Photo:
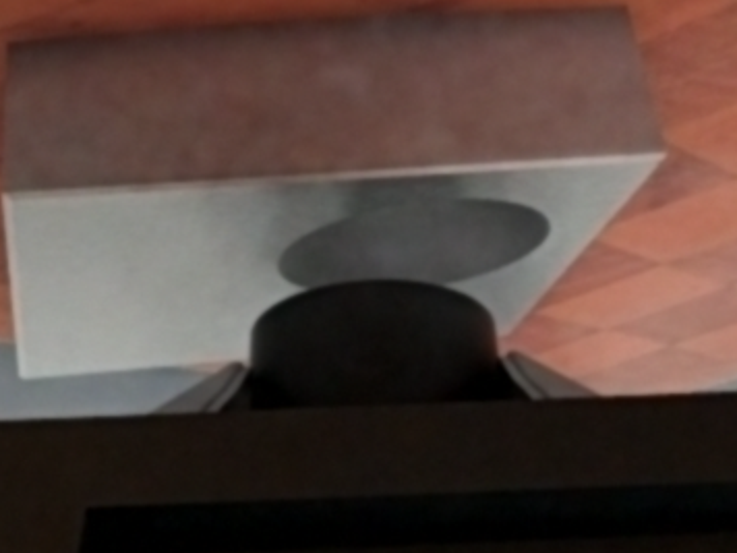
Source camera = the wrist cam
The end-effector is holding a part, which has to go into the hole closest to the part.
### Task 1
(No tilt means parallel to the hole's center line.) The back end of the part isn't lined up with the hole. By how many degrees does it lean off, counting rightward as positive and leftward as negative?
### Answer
-5°
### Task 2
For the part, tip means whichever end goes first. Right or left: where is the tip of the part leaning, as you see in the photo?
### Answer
right
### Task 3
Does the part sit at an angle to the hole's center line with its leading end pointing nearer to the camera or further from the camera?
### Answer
further
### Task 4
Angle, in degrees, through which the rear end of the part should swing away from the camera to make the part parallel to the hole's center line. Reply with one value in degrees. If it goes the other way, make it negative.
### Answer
9
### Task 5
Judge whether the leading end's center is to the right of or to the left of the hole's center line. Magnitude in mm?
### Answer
6.2 mm left
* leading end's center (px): (373, 332)
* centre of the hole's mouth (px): (414, 250)
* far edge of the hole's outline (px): (417, 289)
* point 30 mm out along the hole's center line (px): (455, 528)
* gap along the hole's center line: 8.7 mm
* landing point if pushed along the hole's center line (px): (363, 257)
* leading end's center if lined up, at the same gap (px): (425, 324)
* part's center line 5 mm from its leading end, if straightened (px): (378, 377)
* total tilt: 10°
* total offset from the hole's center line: 6.2 mm
